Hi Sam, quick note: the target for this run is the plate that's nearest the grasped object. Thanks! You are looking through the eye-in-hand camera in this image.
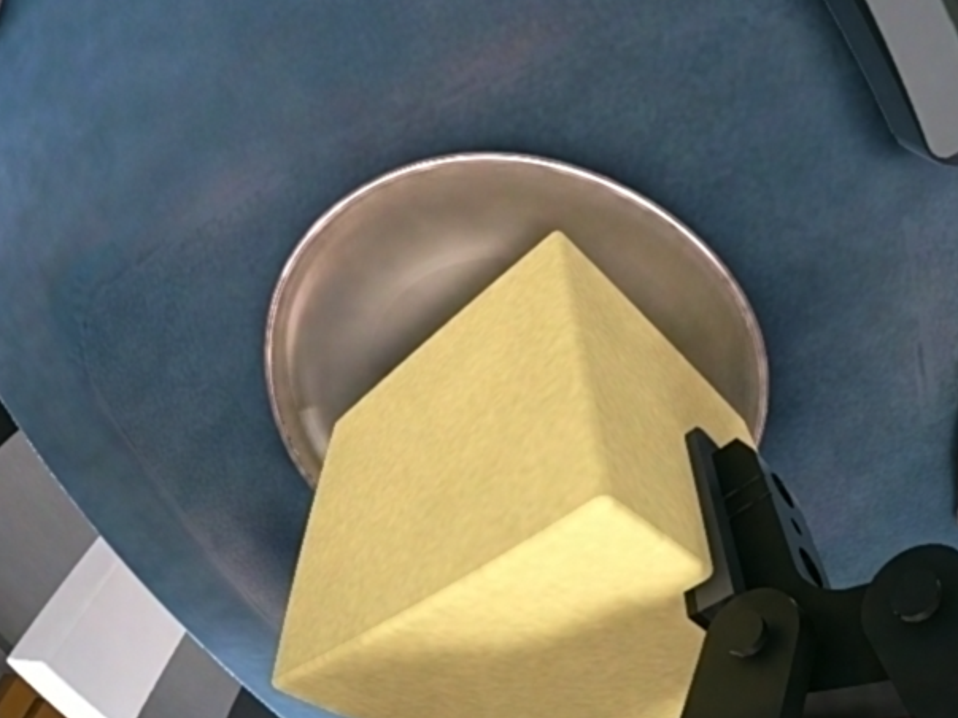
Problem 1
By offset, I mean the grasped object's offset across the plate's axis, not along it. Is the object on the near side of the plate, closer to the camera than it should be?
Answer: Yes
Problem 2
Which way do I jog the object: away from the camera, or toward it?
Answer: away
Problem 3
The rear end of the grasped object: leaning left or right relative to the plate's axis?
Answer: Right
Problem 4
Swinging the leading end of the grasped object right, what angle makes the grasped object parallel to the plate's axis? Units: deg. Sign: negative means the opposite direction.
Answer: +11
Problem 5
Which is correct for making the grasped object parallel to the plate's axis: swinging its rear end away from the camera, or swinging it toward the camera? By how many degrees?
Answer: Toward, 4 degrees
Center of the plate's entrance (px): [500, 424]
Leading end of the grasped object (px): [544, 424]
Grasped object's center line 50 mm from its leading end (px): [561, 610]
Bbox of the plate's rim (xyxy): [271, 165, 760, 591]
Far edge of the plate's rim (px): [466, 583]
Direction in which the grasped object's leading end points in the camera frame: [-0.08, -0.55, 0.83]
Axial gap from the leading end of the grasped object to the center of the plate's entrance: 11.1 mm
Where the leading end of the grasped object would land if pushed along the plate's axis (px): [549, 398]
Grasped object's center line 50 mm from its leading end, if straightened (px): [512, 591]
